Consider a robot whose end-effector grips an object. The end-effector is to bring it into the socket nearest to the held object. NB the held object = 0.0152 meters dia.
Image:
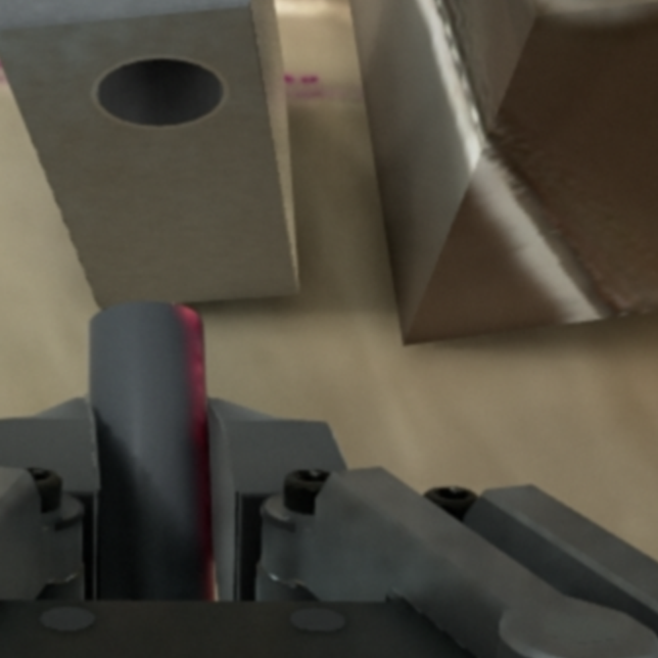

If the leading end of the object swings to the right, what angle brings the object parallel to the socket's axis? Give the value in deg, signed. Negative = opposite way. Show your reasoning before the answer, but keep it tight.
Leading end at [145, 327]
30 mm back along its center line: [150, 550]
If it were straight, that would be at [148, 552]
The difference has a component of 1.9 px to the right
At about 8.18 px/mm, that's 1.9 / 8.18 = 0.2 mm
Its tail end leans asin(0.2 / 30) = 0° that way
Answer: 0
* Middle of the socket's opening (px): [160, 93]
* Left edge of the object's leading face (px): [87, 328]
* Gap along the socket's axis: 36.4 mm
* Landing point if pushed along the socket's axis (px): [142, 93]
